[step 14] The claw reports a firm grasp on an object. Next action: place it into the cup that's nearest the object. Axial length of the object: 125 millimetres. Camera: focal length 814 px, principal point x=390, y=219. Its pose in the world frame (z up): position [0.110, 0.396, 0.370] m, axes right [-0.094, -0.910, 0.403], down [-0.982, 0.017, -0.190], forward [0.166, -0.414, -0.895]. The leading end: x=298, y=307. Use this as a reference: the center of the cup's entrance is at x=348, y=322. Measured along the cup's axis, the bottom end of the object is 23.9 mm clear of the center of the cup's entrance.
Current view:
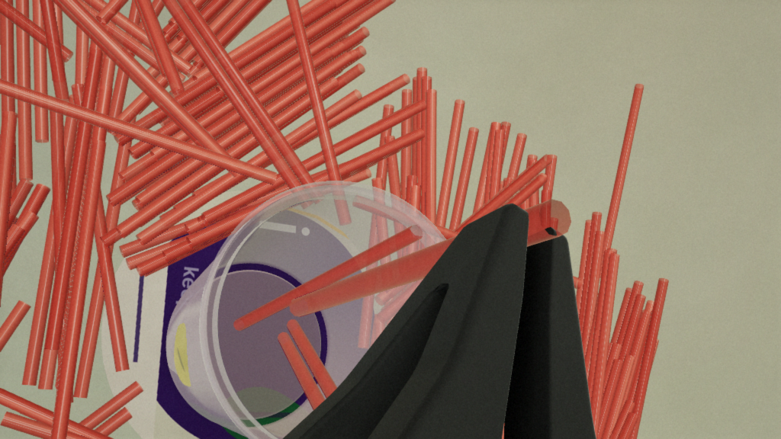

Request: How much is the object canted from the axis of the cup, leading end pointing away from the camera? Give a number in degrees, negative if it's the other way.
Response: 0
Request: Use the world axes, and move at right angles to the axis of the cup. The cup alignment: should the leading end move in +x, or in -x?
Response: -x
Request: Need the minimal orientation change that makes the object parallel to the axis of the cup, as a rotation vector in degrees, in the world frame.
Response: [0, -1, 0]
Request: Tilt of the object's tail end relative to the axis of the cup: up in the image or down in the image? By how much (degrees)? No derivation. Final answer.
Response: up, 1°
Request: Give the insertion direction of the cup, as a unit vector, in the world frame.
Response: [0.00, 0.00, -1.00]
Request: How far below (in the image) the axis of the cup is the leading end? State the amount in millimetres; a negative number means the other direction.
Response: -8.1
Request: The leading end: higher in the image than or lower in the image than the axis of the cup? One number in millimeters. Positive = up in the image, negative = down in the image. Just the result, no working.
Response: 8.1
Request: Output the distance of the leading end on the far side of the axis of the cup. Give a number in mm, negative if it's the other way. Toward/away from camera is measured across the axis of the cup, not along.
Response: -22.9
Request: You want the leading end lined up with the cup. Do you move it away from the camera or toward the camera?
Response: away
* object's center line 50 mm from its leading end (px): x=364, y=284
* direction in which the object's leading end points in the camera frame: [-0.40, 0.20, 0.90]
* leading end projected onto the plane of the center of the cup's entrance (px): x=275, y=314
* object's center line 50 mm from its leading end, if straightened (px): x=365, y=286
